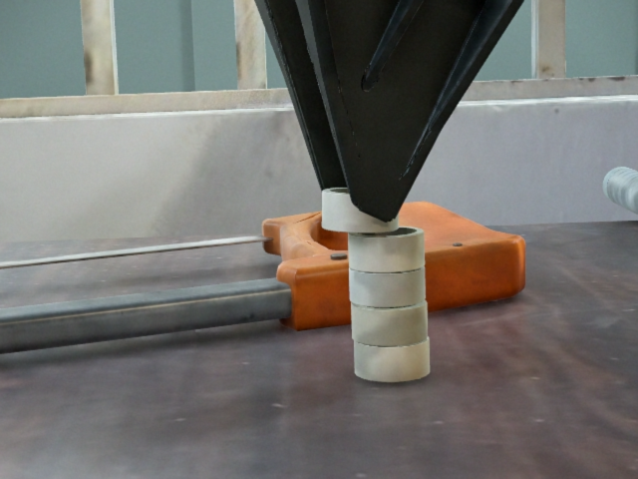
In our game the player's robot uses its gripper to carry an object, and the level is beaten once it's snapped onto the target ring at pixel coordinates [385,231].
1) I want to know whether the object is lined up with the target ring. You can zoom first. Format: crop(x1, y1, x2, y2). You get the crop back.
crop(260, 130, 450, 320)
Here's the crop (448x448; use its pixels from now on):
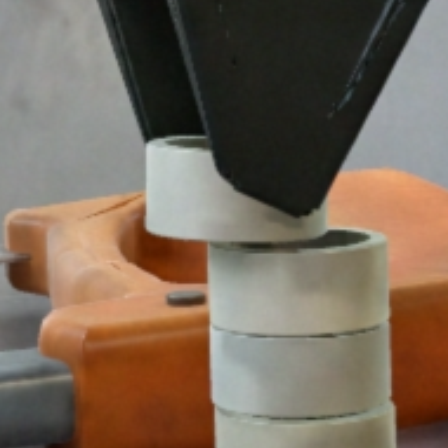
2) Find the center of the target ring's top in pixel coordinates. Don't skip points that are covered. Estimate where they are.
(297, 238)
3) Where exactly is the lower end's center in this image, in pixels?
(236, 231)
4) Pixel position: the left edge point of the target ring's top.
(207, 240)
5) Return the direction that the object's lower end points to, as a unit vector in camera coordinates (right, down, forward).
[-0.02, 0.99, 0.13]
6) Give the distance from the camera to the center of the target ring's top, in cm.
32.3 cm
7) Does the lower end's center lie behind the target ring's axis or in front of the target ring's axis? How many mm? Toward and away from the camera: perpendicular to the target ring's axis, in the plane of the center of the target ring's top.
In front, 2.4 mm
